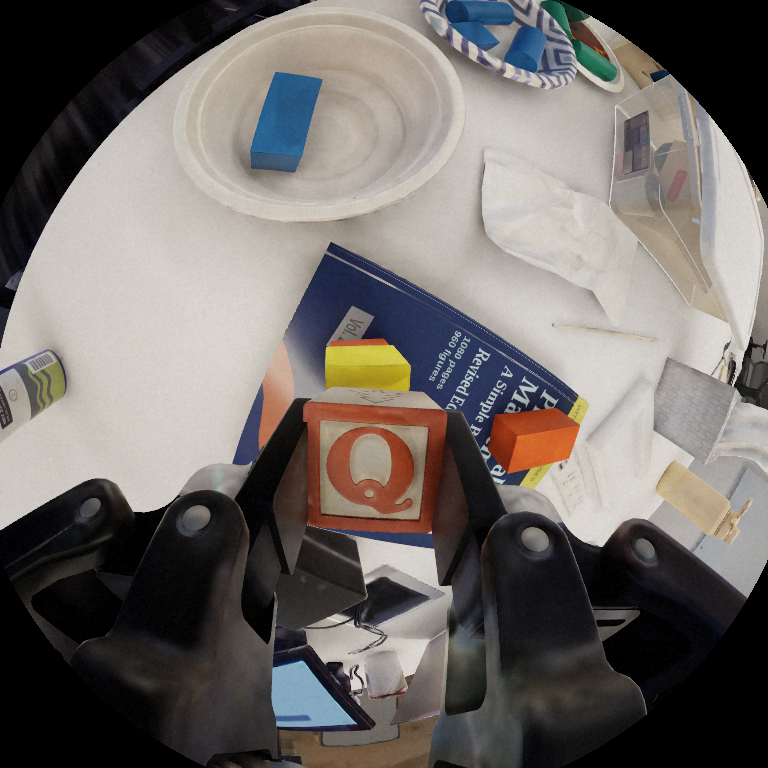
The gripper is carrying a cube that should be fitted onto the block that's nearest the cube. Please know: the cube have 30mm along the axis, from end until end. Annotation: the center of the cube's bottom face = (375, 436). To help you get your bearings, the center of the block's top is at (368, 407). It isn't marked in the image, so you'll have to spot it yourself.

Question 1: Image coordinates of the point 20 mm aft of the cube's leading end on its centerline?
(373, 458)
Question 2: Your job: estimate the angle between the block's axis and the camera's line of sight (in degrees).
27°
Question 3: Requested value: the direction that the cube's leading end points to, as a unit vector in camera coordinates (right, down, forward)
[-0.01, -0.09, 1.00]
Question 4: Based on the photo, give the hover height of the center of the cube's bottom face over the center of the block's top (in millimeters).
16 mm
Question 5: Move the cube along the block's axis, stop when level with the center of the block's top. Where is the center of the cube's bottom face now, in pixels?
(368, 413)
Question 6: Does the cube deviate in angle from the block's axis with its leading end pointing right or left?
Right
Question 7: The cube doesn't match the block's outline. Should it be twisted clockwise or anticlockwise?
anticlockwise
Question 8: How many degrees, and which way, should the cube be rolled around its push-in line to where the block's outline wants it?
4° counterclockwise.
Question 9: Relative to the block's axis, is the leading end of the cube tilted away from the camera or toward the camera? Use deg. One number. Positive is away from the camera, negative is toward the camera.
18
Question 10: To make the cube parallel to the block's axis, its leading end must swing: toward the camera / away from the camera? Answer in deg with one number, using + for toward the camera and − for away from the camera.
18
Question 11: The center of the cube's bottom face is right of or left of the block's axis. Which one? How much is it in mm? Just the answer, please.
Left, 1 mm
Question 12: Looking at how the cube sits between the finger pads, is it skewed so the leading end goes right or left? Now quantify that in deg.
0°
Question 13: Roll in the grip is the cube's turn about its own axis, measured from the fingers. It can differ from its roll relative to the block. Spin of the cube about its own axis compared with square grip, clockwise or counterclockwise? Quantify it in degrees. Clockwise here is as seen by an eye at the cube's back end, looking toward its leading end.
Counterclockwise, 1°
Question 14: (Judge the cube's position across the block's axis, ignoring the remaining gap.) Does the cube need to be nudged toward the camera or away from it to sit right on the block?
Toward it
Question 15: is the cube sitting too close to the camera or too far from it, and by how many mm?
too far from the camera, 2 mm
